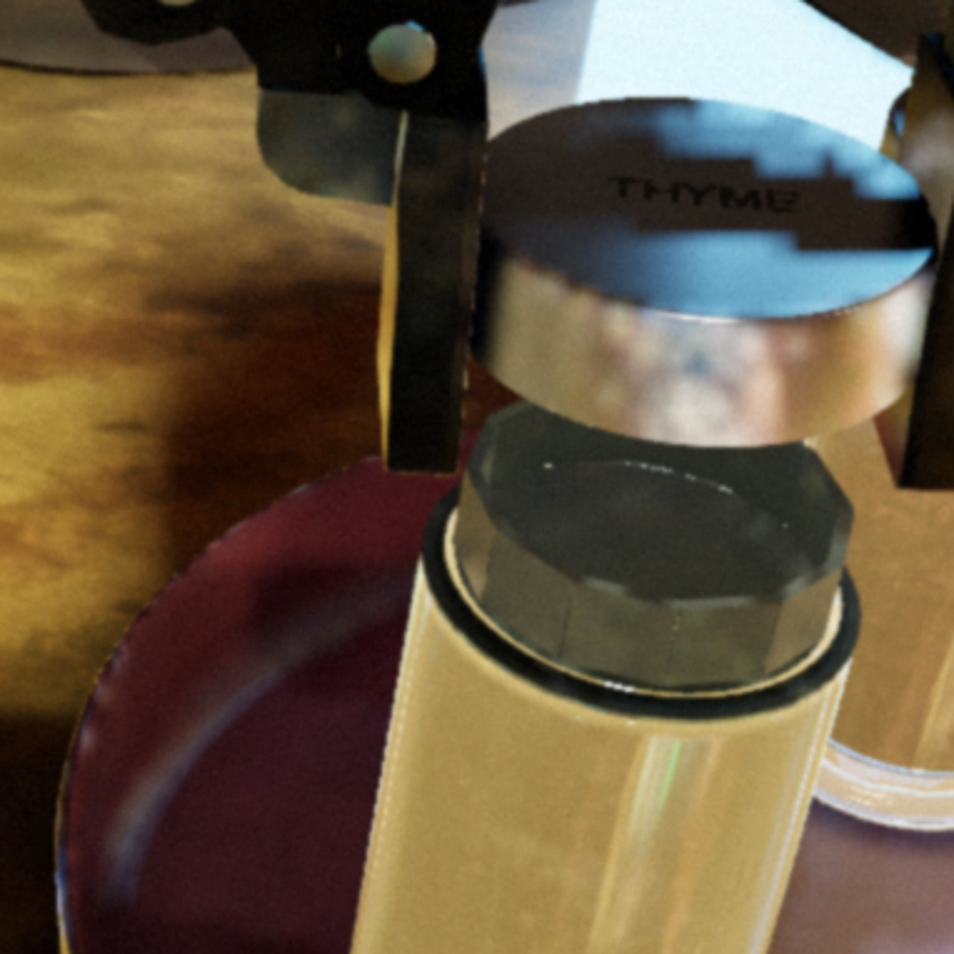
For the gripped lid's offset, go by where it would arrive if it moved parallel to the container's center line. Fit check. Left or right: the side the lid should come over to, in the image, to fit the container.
Right
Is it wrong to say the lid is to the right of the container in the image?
Yes
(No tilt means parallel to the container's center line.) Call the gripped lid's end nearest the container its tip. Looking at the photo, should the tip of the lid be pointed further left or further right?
It should be pointed further left.
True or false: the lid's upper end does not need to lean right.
false
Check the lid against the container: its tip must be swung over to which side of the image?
Left
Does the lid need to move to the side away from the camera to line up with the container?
No
